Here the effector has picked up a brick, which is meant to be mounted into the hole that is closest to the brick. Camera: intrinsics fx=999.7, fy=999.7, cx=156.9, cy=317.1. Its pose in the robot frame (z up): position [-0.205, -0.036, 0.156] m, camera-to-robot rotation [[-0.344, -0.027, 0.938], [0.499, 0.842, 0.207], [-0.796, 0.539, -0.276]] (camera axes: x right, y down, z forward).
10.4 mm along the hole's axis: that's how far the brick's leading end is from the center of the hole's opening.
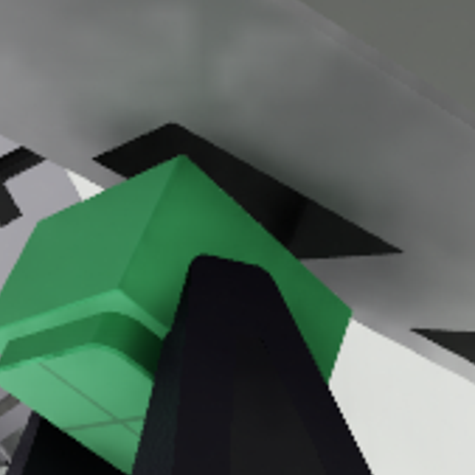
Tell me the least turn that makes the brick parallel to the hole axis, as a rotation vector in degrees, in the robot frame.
[-7, 17, -11]
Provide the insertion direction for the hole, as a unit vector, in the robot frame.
[0.00, -0.54, -0.84]
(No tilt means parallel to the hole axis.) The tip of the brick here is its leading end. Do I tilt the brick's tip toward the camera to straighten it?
Yes.
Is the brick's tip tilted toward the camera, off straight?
No.
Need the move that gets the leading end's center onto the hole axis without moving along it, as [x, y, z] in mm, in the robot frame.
[-0.1, 2.0, -1.3]
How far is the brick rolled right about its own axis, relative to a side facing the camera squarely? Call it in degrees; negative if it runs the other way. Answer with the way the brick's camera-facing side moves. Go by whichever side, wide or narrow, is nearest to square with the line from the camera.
30.2
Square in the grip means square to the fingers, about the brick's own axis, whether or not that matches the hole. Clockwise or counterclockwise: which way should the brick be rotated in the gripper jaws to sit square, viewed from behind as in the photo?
Counterclockwise
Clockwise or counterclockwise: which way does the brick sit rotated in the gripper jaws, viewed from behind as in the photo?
Clockwise
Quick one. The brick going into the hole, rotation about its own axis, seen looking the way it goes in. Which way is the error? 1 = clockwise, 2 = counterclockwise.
1
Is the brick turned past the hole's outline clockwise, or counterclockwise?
clockwise
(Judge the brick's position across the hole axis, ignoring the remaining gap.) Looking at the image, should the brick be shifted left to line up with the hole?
No
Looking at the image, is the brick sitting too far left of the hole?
Yes
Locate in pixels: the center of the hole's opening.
[235, 202]
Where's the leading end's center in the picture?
[189, 265]
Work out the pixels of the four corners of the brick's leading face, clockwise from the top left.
[35, 221], [183, 153], [355, 312], [193, 349]
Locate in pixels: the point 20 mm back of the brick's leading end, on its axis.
[132, 393]
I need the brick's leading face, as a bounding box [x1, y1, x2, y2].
[35, 153, 355, 349]
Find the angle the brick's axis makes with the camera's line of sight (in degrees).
58.6 deg
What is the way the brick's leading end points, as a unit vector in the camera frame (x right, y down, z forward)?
[0.36, -0.81, 0.47]
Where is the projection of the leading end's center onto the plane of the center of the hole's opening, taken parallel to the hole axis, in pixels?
[220, 194]
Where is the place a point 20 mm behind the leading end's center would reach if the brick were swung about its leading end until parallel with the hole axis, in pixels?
[128, 405]
